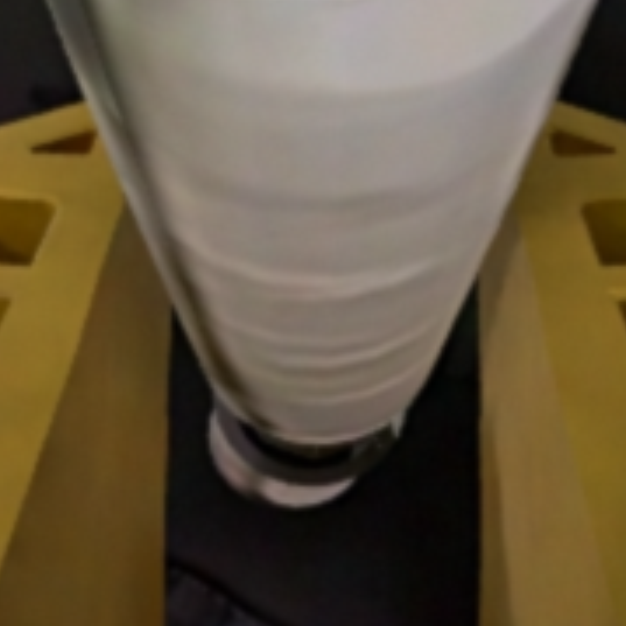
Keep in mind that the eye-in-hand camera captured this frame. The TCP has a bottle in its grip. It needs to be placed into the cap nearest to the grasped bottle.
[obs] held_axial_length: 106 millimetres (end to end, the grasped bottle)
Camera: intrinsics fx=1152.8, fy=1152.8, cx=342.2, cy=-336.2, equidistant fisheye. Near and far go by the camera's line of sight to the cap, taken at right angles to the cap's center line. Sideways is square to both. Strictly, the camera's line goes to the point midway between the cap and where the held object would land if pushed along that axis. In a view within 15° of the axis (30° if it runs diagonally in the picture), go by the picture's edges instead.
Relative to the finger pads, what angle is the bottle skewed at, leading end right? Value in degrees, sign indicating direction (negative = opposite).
-1

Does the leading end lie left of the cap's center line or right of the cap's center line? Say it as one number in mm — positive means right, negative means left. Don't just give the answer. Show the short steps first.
Leading end at [313, 393], cap at [309, 398]
Gap along the axis ≈ 3.6 mm
Pushed straight in, it lands at [309, 400]
Its miss has a component of 0.9 px right
Scale that way ≈ 8.13 px/mm
Offset = 0.9 / 8.13 = 0.1 mm
Final answer: +0.1

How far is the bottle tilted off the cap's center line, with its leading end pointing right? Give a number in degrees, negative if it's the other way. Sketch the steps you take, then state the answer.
Leading end at [313, 393]
50 mm back along its center line: [318, 238]
If it were straight, that would be at [396, 242]
The difference has a component of 70.1 px left
At about 11.97 px/mm, that's 70.1 / 11.97 = 5.9 mm
Its rear end leans asin(5.9 / 50) = 7° that way, so its leading end points right
Final answer: +7

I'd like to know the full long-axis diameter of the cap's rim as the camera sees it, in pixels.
154 px

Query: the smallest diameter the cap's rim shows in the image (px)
136 px

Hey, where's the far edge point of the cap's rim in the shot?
[343, 338]

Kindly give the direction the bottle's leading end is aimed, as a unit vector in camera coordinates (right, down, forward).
[-0.03, 0.78, 0.62]

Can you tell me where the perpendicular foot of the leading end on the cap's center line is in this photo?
[313, 391]
